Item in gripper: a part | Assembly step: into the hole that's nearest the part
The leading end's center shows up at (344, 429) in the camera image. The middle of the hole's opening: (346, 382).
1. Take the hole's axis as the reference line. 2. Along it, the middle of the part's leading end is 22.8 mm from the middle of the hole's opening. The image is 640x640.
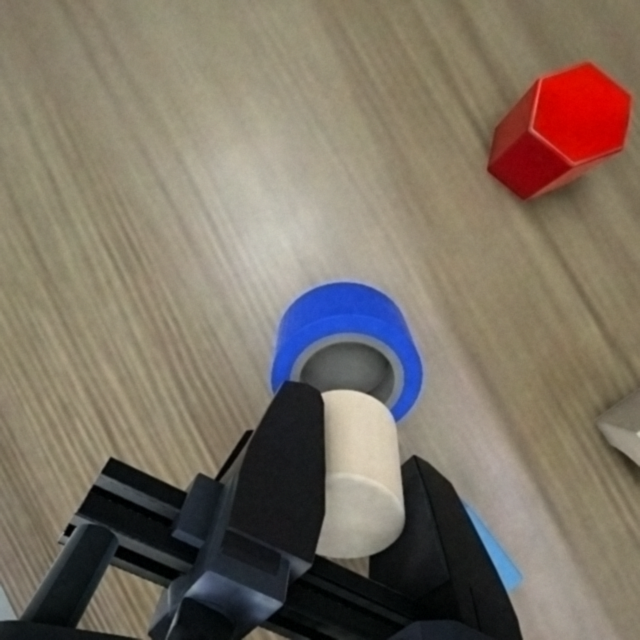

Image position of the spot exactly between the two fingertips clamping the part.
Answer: (349, 443)
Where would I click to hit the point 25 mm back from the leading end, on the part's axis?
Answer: (341, 504)
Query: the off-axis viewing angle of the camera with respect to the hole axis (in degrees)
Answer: 36 deg
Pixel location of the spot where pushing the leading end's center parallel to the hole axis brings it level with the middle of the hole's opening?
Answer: (340, 381)
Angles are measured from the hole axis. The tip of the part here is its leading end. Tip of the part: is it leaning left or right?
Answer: Right.
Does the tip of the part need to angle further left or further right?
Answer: Further left
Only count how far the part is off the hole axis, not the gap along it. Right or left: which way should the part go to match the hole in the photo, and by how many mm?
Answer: Right, 2 mm
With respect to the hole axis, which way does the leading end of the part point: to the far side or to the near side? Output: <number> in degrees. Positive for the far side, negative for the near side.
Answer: -1
